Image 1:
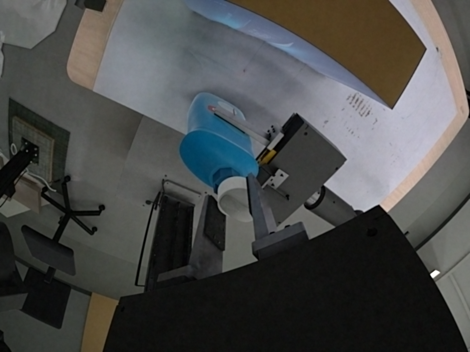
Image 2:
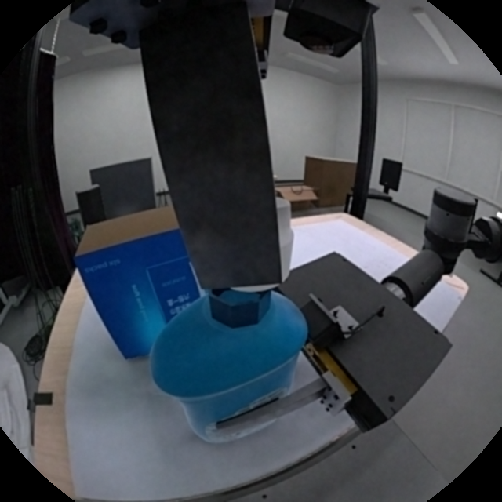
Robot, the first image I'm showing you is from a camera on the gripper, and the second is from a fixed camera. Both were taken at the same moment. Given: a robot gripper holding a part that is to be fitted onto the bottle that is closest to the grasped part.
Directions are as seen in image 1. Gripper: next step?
Move the part 7.3 mm to the left and 1.7 mm toward the viewer. Then guide it straight on.
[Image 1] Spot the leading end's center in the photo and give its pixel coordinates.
(236, 191)
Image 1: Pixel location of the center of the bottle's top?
(227, 187)
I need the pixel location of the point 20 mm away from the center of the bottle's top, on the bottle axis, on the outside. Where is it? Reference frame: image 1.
(228, 203)
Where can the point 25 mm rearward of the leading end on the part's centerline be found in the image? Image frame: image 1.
(238, 211)
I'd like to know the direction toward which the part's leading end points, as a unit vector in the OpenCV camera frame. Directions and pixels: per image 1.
[-0.08, -0.60, 0.80]
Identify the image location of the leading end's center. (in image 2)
(251, 266)
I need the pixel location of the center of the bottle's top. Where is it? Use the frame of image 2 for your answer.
(238, 282)
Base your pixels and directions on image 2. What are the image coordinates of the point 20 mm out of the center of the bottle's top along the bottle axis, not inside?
(237, 237)
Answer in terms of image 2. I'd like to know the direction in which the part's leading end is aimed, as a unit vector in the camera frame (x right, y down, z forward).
[0.01, 0.87, 0.49]
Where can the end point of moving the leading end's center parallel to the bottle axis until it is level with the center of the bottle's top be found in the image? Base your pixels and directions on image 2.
(250, 274)
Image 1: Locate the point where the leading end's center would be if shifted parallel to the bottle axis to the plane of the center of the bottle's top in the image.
(235, 187)
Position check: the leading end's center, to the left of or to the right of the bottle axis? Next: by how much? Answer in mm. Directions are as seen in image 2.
Right, 5.1 mm
